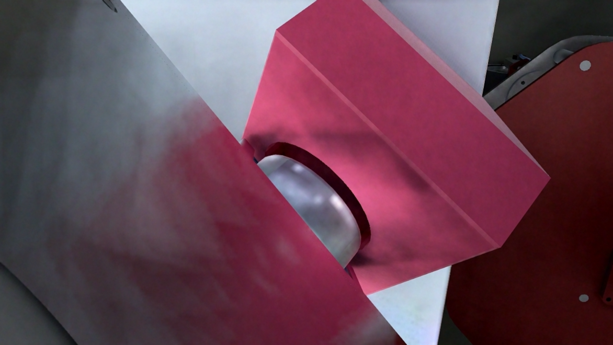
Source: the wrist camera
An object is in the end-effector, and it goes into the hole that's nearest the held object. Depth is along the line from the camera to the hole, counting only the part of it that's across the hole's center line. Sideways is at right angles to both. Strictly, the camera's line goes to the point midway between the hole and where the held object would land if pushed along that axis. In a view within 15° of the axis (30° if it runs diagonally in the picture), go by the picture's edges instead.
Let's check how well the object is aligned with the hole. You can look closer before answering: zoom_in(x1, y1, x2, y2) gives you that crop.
zoom_in(160, 60, 390, 290)
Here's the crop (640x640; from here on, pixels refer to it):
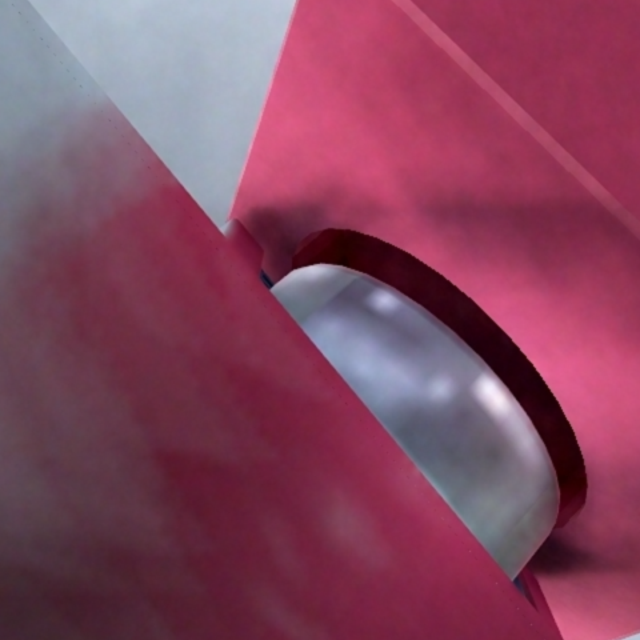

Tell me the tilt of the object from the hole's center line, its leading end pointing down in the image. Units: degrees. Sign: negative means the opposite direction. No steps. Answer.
-1.0

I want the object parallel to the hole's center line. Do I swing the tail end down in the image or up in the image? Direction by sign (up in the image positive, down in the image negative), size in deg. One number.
1.0

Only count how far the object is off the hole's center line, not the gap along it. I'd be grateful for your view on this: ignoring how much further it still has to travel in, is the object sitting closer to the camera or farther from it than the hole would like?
farther

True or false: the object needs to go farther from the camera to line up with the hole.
False

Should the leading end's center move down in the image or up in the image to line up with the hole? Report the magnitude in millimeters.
up, 0.4 mm

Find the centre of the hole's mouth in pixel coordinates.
(431, 385)

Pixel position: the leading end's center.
(420, 400)

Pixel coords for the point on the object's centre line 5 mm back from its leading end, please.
(393, 427)

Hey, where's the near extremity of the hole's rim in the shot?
(495, 321)

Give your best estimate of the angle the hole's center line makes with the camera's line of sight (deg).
66.0°

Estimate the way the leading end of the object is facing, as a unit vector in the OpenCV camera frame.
[0.65, -0.63, 0.42]

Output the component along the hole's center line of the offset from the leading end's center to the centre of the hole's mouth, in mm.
1.1 mm

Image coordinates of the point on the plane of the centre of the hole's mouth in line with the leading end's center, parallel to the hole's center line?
(426, 394)

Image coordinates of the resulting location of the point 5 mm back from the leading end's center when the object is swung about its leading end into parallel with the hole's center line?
(393, 426)
